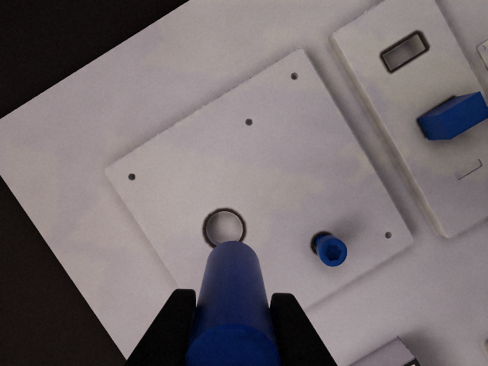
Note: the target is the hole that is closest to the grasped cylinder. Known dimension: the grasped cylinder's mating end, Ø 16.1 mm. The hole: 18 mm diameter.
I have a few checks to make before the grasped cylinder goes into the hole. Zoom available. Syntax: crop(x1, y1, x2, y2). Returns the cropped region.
crop(60, 96, 330, 366)
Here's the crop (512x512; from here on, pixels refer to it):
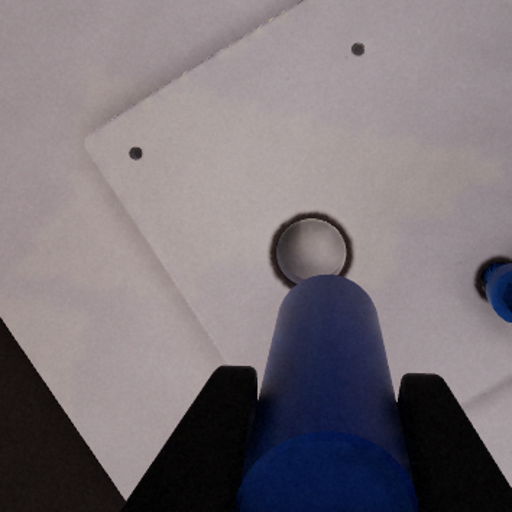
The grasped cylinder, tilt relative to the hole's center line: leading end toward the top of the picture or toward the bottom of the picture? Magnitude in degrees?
1° up
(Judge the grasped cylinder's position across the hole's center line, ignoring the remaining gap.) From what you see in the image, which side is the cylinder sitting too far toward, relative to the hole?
The right
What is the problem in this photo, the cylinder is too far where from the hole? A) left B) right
B
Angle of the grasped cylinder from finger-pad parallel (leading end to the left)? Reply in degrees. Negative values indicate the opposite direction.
-1
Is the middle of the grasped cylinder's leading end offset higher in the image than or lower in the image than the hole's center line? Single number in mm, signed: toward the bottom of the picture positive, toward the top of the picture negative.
-4.8
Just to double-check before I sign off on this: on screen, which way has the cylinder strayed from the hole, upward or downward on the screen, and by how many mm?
Upward, 4.8 mm
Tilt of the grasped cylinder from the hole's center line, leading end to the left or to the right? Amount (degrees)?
0°
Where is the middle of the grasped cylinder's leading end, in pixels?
[328, 324]
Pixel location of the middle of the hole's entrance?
[311, 253]
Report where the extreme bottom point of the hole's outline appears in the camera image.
[311, 288]
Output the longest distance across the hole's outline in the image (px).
70
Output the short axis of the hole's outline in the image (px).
69
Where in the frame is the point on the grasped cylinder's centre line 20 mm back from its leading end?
[328, 378]
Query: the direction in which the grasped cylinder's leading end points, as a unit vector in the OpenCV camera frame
[-0.03, -0.11, 0.99]
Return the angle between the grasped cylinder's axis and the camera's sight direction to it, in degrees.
19
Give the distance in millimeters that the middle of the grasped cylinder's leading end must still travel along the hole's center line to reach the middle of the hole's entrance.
Can't tell exactly from nearly end-on: probably 67 to 86 mm. A look from the side would settle it.
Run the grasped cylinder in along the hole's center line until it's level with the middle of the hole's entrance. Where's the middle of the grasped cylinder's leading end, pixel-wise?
[328, 235]
